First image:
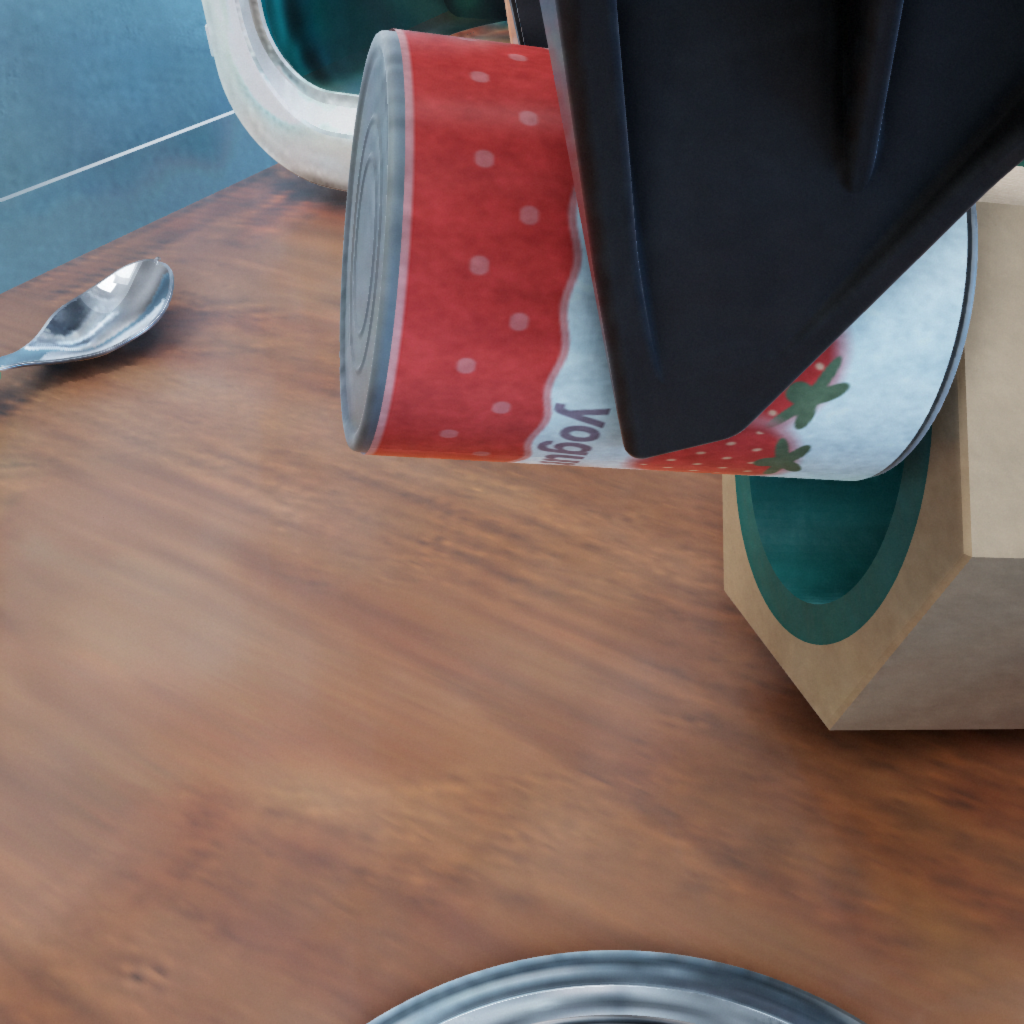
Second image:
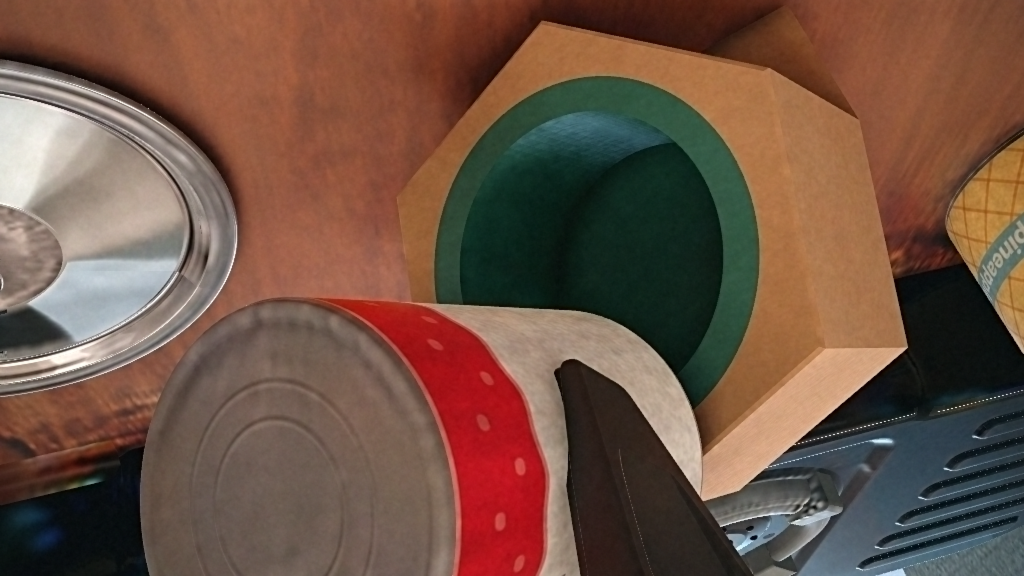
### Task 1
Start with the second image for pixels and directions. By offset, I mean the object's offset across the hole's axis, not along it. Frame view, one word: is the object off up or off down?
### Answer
down
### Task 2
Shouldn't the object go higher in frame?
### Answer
Yes
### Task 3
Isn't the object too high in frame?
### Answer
No
